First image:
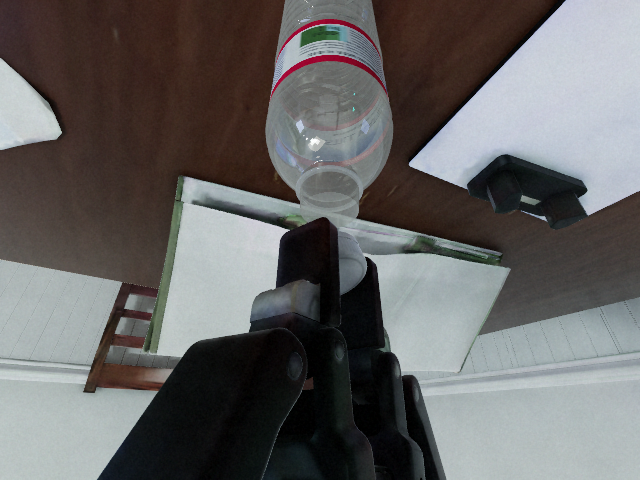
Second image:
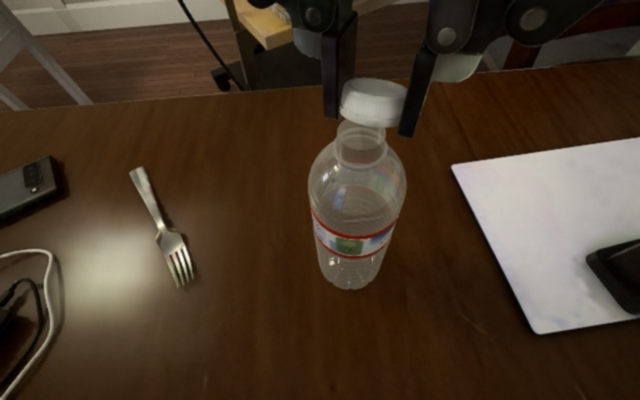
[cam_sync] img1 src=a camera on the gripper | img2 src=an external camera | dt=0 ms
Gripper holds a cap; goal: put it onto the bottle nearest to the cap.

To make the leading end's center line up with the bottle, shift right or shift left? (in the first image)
right

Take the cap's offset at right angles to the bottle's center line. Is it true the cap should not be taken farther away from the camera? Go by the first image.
Yes

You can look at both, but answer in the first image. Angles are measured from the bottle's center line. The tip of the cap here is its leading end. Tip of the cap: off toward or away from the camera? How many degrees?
Away, 12°

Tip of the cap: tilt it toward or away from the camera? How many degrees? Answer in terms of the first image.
Toward, 12°

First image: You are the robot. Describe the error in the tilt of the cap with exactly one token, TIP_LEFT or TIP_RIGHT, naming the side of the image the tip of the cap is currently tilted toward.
TIP_LEFT

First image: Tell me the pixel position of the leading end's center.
(325,256)

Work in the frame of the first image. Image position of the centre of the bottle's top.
(329,211)

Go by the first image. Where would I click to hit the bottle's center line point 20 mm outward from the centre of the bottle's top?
(329,253)

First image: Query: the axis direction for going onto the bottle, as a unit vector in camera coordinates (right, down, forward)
[0.01, -0.85, 0.53]

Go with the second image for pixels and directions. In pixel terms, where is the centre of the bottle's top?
(361,131)

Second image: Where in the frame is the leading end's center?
(371,114)

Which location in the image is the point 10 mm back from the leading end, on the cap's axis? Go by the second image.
(376,90)

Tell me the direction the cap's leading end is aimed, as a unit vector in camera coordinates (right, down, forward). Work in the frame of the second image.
[-0.09, 0.78, 0.62]

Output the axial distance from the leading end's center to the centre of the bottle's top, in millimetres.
17.4

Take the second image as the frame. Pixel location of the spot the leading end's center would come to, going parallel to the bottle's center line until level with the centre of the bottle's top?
(368,142)

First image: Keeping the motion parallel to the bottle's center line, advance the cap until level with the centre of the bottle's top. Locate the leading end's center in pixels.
(325,222)

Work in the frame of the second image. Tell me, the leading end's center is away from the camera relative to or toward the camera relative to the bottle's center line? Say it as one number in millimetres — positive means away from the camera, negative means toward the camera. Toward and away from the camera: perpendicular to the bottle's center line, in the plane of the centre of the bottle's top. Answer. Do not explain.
-6.6
